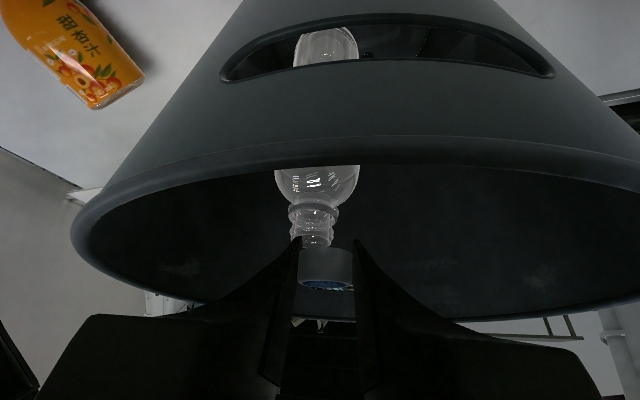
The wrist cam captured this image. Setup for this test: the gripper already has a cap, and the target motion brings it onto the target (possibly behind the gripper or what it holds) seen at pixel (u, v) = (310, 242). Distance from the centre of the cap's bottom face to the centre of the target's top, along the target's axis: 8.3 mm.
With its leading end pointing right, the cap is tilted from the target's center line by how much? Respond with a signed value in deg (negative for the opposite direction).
0
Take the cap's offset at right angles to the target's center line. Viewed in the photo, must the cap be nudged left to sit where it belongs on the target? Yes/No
Yes
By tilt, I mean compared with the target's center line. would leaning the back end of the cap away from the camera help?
no
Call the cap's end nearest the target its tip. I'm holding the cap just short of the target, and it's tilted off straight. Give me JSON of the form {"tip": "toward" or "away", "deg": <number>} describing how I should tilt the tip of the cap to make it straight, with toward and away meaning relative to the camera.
{"tip": "away", "deg": 4}
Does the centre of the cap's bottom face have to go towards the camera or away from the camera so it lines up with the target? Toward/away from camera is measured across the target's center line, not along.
Away
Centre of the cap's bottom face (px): (325, 254)
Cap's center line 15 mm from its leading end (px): (324, 281)
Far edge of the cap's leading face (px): (324, 261)
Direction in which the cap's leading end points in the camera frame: [0.05, -0.89, 0.46]
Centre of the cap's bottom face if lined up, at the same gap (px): (309, 255)
